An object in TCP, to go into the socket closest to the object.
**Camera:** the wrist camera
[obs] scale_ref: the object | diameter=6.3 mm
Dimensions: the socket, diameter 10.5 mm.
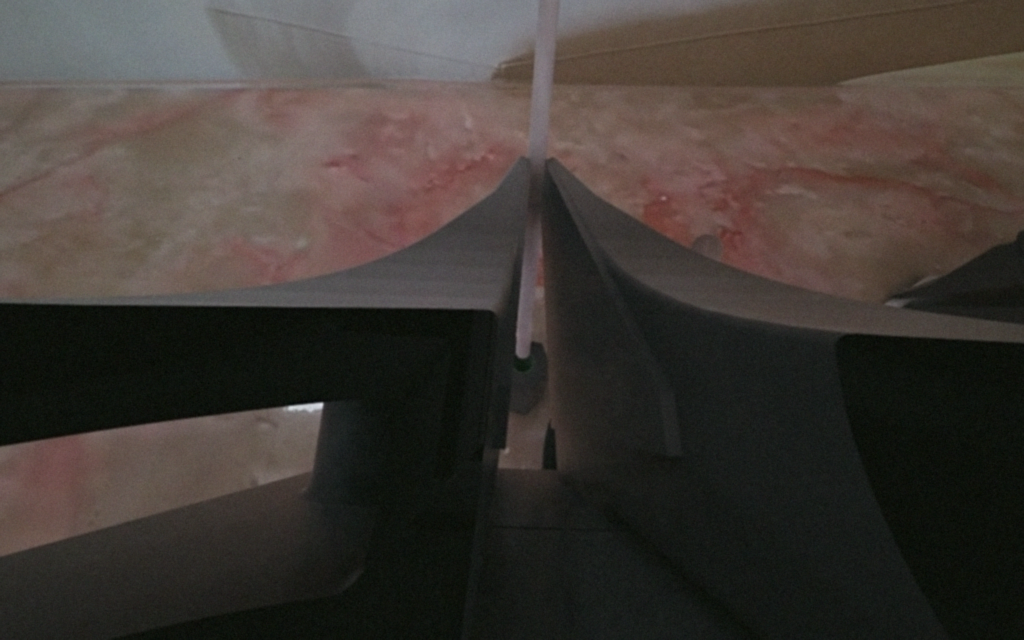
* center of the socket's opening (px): [522, 361]
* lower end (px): [522, 355]
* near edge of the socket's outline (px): [521, 371]
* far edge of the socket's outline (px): [523, 352]
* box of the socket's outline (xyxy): [511, 352, 533, 371]
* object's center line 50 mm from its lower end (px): [528, 276]
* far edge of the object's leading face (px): [523, 350]
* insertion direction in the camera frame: [-0.03, 0.50, 0.86]
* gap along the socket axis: 11 mm
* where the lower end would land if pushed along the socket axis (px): [521, 365]
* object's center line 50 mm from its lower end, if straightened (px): [529, 295]
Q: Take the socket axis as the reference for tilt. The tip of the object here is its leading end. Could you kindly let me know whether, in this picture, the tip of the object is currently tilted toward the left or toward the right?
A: The tip is tilted toward the right.
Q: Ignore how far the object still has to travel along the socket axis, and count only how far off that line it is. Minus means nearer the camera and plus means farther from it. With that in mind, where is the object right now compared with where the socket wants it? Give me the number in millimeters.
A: -2 mm
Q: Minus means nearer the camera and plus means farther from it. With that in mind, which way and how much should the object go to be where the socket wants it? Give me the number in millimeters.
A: +2 mm
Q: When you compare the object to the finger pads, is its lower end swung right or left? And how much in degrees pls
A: 0°
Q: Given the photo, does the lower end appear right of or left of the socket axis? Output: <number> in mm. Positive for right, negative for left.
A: 0
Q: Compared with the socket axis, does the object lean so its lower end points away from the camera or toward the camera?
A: toward
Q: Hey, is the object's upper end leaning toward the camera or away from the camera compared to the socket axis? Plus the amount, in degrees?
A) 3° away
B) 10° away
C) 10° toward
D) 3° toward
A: B
